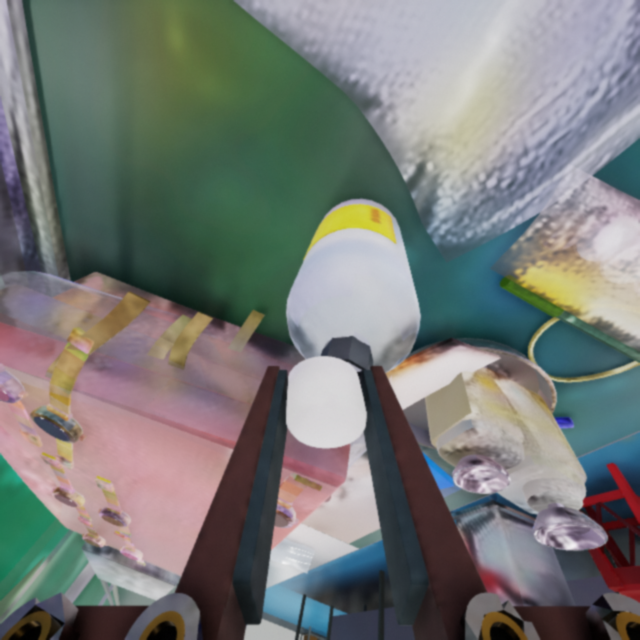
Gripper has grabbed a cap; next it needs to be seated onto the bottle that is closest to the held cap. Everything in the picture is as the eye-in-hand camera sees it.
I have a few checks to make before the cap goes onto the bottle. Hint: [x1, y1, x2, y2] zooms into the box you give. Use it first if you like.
[230, 310, 390, 470]
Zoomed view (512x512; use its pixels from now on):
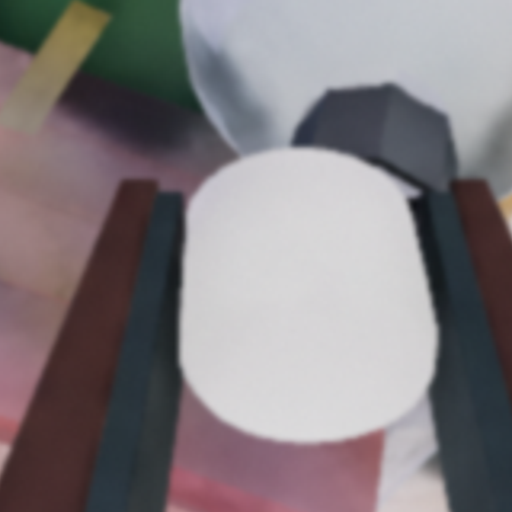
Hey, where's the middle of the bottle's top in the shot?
[361, 224]
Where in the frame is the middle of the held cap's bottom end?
[298, 234]
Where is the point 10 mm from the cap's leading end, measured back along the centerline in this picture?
[300, 301]
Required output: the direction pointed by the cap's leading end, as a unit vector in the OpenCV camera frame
[-0.01, -0.56, 0.83]
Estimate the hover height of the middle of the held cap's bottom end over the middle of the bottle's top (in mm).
6
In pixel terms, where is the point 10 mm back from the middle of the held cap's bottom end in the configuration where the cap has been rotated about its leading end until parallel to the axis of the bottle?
[281, 299]
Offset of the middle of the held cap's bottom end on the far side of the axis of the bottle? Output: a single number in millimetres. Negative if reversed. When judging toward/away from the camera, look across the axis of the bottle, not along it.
-2
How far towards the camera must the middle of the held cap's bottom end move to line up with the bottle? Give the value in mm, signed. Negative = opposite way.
-2
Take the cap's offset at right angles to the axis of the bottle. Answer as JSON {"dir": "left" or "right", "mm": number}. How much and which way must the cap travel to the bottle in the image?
{"dir": "right", "mm": 7}
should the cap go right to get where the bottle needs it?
yes
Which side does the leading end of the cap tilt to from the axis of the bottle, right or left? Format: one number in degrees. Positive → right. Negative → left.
-12.3
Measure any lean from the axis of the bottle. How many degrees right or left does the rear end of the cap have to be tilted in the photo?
12.3° left.
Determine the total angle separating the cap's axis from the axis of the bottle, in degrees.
12.4
